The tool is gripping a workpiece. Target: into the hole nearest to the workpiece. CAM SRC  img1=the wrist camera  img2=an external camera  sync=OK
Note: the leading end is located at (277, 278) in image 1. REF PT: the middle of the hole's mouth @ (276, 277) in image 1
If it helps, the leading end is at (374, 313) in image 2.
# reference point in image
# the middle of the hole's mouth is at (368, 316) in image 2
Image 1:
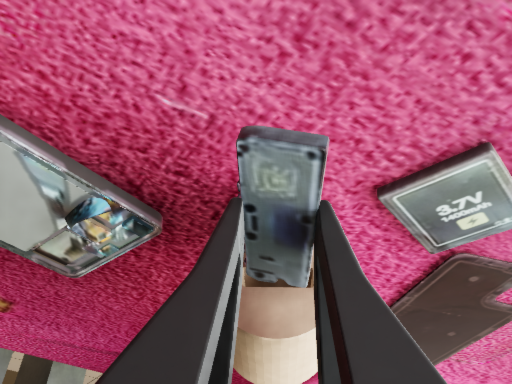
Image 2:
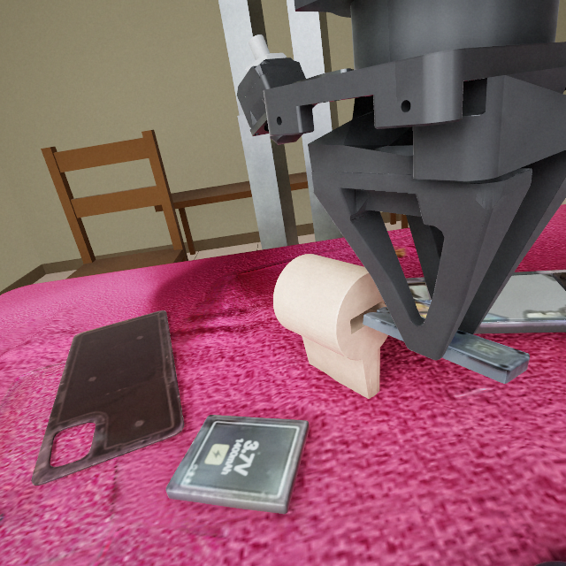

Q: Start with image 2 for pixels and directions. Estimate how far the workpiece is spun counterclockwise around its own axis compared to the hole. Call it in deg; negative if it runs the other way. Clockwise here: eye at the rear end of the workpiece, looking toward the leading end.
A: -13
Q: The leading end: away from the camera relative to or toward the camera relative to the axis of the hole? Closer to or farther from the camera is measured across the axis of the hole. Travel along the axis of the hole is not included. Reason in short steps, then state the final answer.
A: Image 2: leading end at (374, 313), hole at (368, 316)
Image 1: leading end at (277, 278), hole at (276, 277)
Let g be the gap along the axis, d the offset away from image 2's camera, and s the offset downward in image 2
s ≈ -2.2 mm
In image 2 it looks 2.1 mm out along the axis: 0.81 g + 0.59 d = 2.1
In image 1 it looks 0.3 mm across the axis (right is positive): -0.8 d + 0.6 s = 0.3
Solving: g = 4.1 mm, d = -2.0 mm
=> Toward
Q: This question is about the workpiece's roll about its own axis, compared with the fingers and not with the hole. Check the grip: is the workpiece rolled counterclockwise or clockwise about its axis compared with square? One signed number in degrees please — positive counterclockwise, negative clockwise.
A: -11
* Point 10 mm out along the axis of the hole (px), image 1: (276, 262)
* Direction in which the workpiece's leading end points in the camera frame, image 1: [0.02, 0.65, 0.76]
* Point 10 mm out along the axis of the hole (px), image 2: (385, 322)
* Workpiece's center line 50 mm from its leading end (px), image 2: (477, 352)
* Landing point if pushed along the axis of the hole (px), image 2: (367, 311)
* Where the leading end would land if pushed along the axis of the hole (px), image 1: (277, 284)
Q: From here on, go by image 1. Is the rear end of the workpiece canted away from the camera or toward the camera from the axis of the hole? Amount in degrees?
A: Away, 1 degree
